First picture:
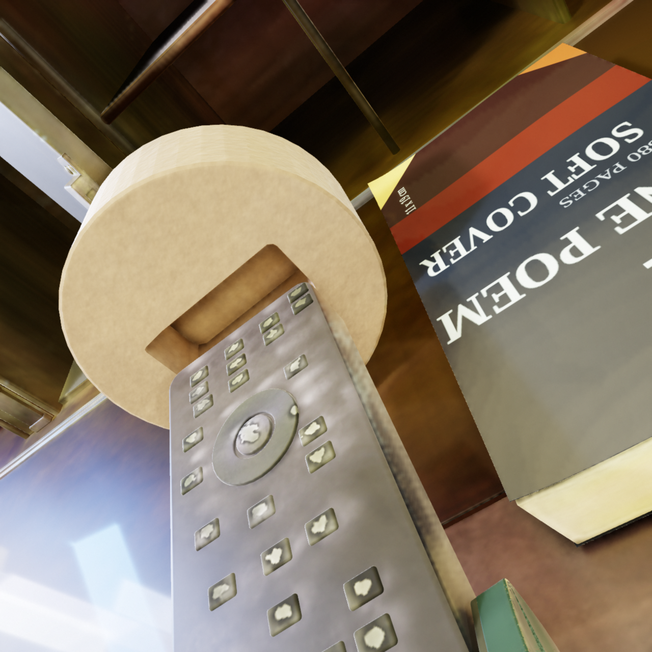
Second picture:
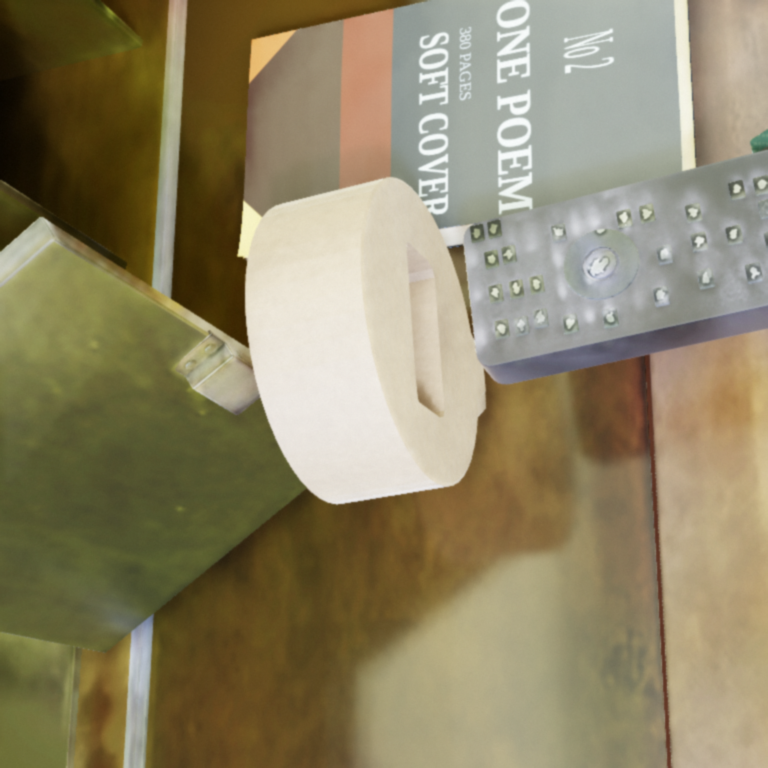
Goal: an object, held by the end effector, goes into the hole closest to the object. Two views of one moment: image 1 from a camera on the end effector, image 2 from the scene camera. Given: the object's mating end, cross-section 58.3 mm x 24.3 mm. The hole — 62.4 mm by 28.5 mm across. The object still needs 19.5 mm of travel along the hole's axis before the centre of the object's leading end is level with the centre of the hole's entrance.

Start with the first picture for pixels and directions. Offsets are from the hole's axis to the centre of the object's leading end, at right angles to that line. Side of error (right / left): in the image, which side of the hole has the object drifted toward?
Right
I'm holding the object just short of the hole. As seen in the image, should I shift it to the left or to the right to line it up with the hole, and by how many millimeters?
To the left, 7 mm
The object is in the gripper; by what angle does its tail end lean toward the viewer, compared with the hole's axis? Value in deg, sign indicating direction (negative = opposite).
0
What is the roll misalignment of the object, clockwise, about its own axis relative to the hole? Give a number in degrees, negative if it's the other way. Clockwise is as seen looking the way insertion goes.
+3
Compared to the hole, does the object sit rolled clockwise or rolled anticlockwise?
Clockwise
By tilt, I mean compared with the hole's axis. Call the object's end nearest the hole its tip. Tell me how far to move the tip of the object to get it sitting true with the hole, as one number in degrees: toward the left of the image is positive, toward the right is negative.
-3°
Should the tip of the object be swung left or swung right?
It should be swung right.
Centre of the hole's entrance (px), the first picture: x=232, y=321
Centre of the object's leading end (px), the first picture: x=256, y=348
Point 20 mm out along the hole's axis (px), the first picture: x=234, y=353
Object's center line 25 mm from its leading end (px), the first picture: x=268, y=396
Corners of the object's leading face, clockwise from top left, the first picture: x=172, y=375, x=301, y=278, x=339, y=321, x=217, y=410
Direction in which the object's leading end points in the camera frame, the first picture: [-0.23, -0.55, 0.80]
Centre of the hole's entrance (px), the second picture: x=425, y=331
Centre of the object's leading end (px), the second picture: x=477, y=307
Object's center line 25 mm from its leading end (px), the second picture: x=543, y=292
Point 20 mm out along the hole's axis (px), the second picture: x=476, y=320
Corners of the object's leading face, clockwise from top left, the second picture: x=461, y=230, x=478, y=255, x=494, y=385, x=476, y=364
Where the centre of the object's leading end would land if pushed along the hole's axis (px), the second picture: x=428, y=318
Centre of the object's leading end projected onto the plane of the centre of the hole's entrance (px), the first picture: x=252, y=316
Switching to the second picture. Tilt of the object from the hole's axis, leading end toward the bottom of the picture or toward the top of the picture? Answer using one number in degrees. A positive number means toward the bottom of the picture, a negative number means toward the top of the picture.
+1
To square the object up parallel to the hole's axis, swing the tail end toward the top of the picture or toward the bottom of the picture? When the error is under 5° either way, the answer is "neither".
neither
